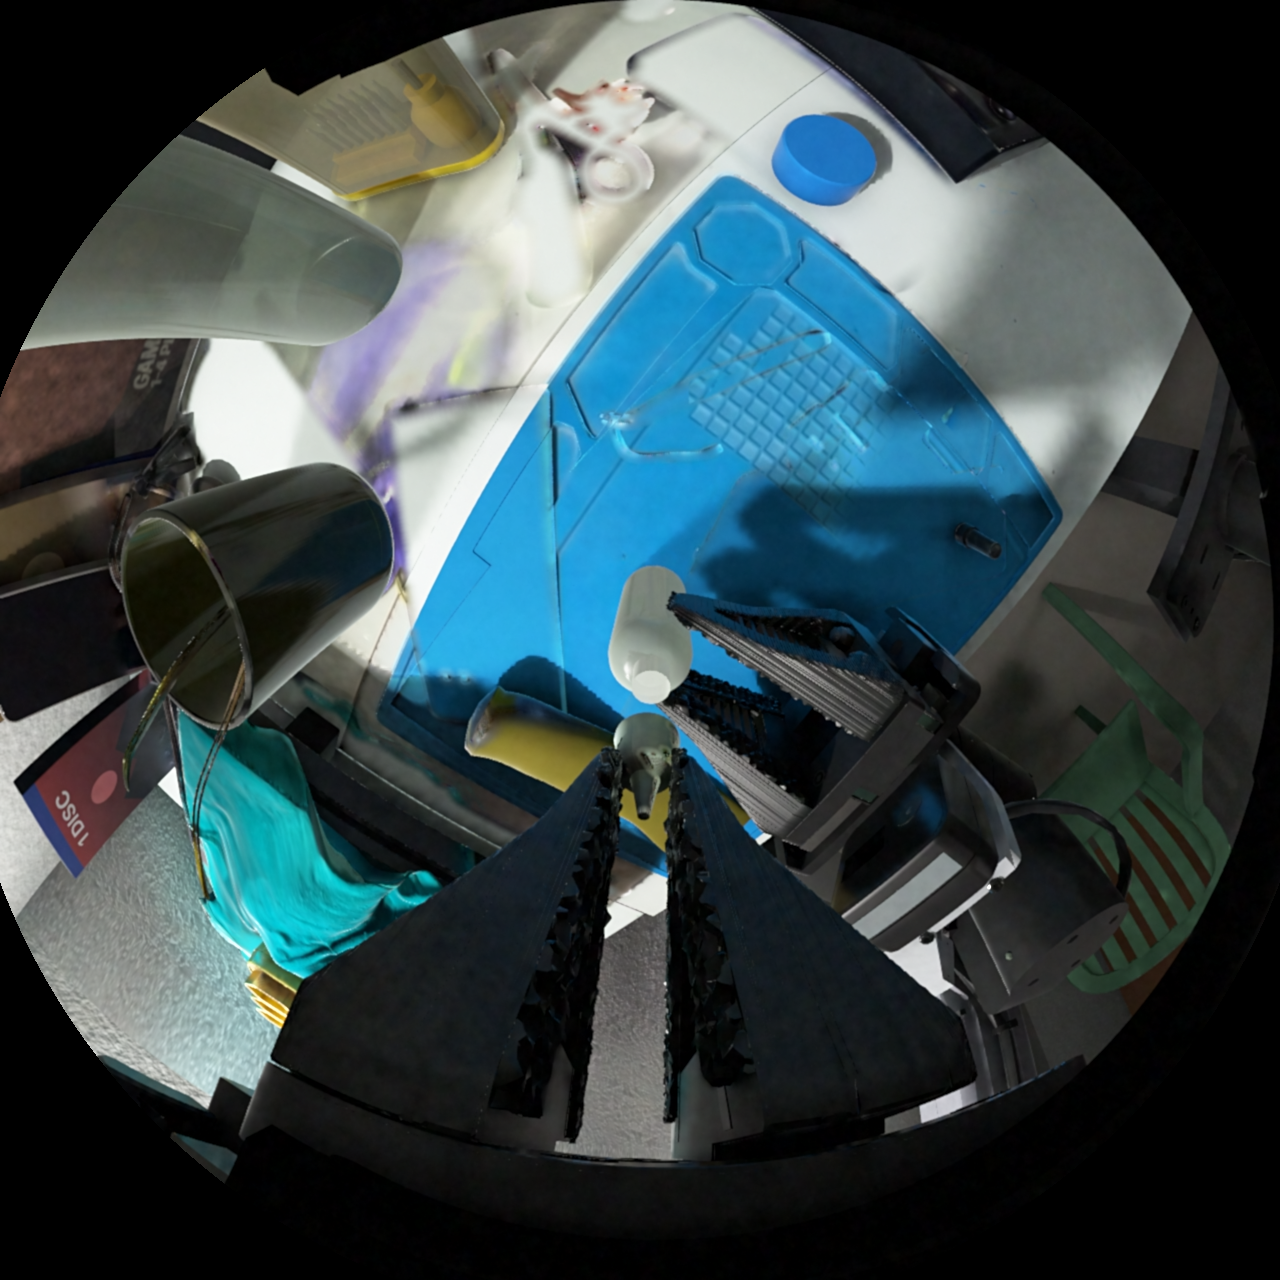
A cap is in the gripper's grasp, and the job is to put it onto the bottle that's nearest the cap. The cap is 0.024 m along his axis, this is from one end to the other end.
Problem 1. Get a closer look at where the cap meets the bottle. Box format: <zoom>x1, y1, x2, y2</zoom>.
<zoom>550, 610, 780, 840</zoom>
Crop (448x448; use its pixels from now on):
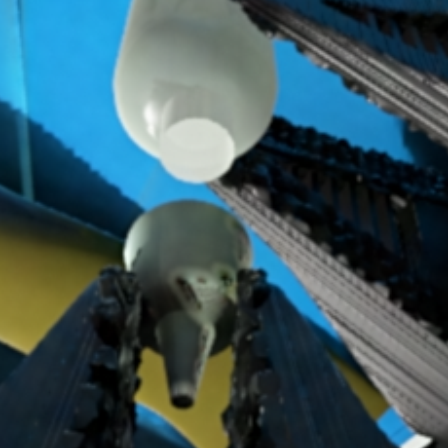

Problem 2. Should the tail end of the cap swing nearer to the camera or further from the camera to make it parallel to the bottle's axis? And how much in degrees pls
1 deg nearer

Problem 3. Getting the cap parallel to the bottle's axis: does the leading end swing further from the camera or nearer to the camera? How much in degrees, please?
1 deg further

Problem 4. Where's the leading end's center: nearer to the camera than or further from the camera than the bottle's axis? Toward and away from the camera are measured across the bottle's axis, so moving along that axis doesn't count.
Nearer

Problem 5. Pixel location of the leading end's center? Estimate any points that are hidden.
x=189, y=250

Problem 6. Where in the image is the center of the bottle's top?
x=196, y=151

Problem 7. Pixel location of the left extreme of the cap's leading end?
x=125, y=246

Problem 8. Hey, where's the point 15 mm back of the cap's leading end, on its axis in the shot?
x=184, y=339

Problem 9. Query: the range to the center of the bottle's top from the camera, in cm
13.2 cm

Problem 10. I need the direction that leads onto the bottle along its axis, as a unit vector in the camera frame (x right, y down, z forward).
[0.04, -0.44, 0.90]

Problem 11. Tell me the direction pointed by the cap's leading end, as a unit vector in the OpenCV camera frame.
[0.05, -0.45, 0.89]

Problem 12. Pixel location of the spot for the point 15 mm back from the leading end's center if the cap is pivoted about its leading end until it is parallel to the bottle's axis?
x=185, y=337

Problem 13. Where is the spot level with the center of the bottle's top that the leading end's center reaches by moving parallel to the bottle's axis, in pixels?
x=195, y=133

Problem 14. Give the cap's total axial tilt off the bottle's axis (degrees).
1
